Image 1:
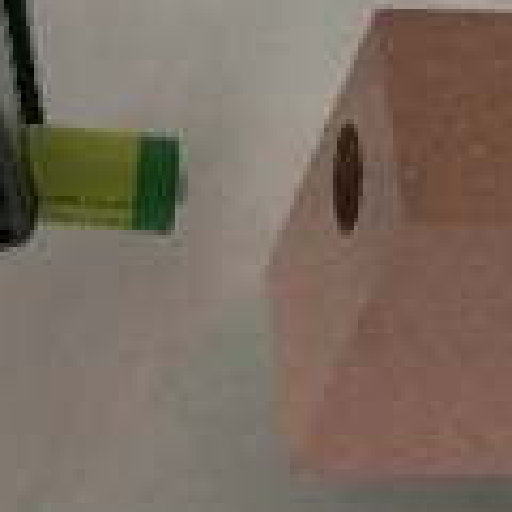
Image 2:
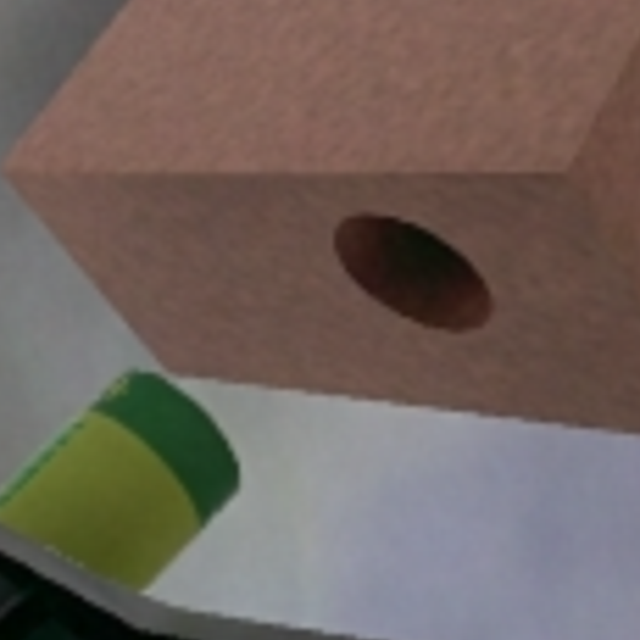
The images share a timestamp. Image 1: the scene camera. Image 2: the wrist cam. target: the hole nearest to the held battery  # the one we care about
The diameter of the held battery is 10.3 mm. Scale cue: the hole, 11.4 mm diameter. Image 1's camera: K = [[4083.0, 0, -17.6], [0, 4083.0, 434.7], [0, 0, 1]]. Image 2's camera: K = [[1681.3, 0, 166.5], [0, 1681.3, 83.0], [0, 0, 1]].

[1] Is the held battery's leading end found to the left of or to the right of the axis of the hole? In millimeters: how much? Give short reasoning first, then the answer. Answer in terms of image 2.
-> Leading end at [194, 416], hole at [411, 274]
Gap along the axis ≈ 15.0 mm
Pushed straight in, it lands at [307, 239]
Its miss has a component of 107.2 px to the left
Scale that way ≈ 15.33 px/mm
Offset = 107.2 / 15.33 = 7.0 mm
=> left, 7.0 mm

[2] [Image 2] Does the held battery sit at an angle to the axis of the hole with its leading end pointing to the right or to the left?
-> right

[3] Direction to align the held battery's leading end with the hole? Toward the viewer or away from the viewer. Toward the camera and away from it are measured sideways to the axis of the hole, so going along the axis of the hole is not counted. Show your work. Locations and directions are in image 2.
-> Image 2: leading end at [194, 416], hole at [411, 274]
Image 1: leading end at [186, 187], hole at [347, 178]
Let g be the gap along the axis, d the offset away from image 2's camera, and s the offset to the right in image 2
s ≈ -7.0 mm
In image 2 it looks 14.6 mm out along the axis: 0.87 g + 0.49 d + 0.02 s = 14.6
In image 1 it looks 1.2 mm across the axis (down is positive): 0.95 d + 0.3 s = 1.2
Solving: g = 15.0 mm, d = 3.5 mm
=> toward
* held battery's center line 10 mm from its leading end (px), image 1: [89, 178]
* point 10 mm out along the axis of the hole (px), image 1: [251, 176]
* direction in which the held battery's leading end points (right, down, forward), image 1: [1.00, 0.09, -0.01]
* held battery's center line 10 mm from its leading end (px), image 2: [84, 528]
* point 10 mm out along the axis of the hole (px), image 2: [340, 395]
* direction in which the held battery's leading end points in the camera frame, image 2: [0.67, -0.57, 0.48]
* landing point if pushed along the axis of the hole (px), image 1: [327, 189]

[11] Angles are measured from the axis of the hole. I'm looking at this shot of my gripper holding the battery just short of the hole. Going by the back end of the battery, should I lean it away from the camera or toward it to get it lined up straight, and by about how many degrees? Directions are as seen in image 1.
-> Toward the camera, 11°

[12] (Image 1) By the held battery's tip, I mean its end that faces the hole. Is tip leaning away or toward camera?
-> toward
